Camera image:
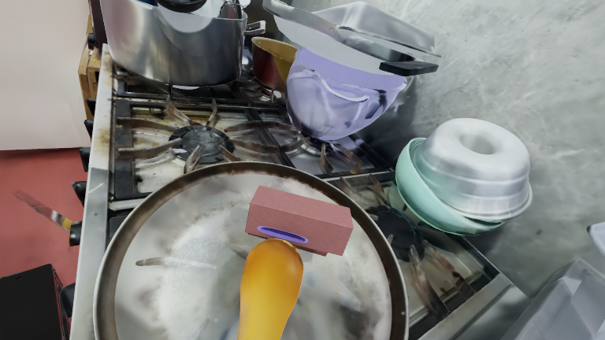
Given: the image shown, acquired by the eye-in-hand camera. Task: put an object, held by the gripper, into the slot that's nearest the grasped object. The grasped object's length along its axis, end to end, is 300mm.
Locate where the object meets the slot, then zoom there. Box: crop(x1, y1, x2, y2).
crop(180, 140, 380, 340)
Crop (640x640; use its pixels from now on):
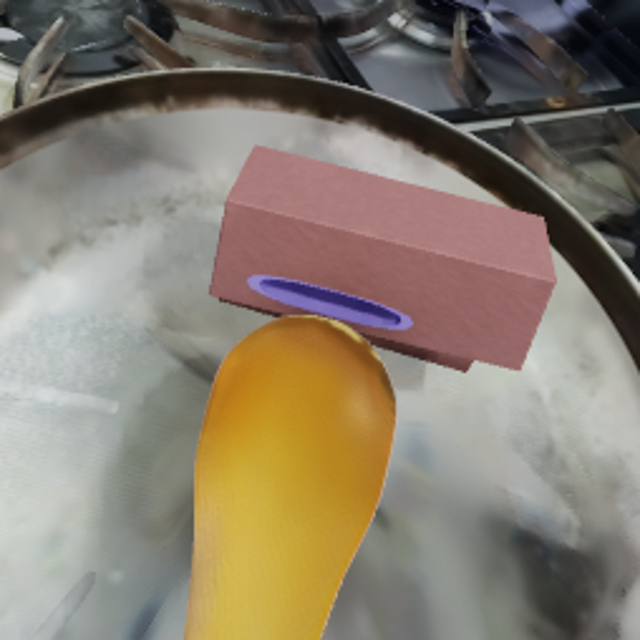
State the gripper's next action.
Swing the object's tail end 2° to the far side, pivoting on its leading end. Shift the object 3.5 mm to the near side. Then slide it straight in.
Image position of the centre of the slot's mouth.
(330, 303)
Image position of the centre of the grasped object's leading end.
(325, 321)
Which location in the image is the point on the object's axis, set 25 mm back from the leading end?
(310, 382)
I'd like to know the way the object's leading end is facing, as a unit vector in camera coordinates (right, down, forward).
[0.06, -0.35, 0.94]
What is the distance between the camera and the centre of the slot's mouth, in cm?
23.0 cm
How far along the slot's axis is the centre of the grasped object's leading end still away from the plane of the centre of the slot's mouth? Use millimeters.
4.0 mm
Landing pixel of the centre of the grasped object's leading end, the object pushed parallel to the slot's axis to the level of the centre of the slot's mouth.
(327, 312)
